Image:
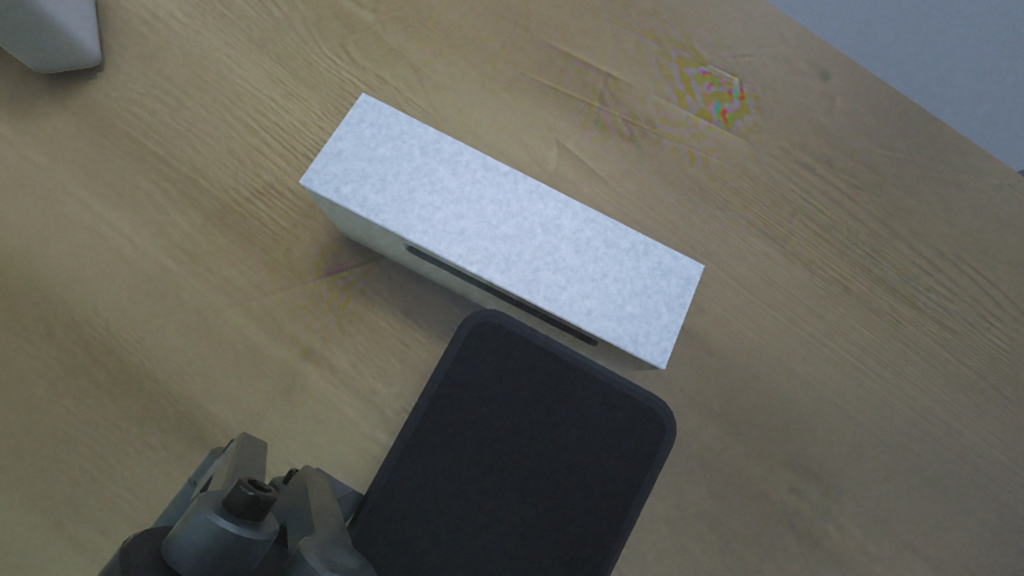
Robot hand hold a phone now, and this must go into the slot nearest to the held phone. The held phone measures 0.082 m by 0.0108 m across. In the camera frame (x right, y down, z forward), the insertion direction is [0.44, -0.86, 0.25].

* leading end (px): [577, 352]
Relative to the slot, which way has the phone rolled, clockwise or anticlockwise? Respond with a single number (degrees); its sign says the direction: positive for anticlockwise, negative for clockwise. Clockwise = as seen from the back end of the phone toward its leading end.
4
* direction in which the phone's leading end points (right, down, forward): [0.48, -0.87, 0.09]
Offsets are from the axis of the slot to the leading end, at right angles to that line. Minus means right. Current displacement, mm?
-34.0 mm
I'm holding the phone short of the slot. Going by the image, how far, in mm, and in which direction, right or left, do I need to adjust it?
34.0 mm, left
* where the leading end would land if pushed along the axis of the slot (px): [587, 332]
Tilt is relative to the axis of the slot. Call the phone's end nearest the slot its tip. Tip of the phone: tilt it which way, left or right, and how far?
2° to the left
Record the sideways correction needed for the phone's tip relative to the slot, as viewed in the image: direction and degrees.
Left, 2°
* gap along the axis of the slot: 8.0 mm
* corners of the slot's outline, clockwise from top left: [402, 241], [603, 344], [594, 347], [406, 251]
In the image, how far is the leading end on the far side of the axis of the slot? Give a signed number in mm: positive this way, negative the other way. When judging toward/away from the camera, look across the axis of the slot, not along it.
-7.4
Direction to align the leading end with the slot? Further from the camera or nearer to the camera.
further
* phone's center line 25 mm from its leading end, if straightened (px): [547, 420]
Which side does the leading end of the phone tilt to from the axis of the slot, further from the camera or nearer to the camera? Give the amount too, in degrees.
nearer, 9°
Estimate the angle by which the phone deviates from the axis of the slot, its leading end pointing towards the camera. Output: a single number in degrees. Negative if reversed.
9
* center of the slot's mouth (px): [501, 295]
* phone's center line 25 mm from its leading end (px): [544, 417]
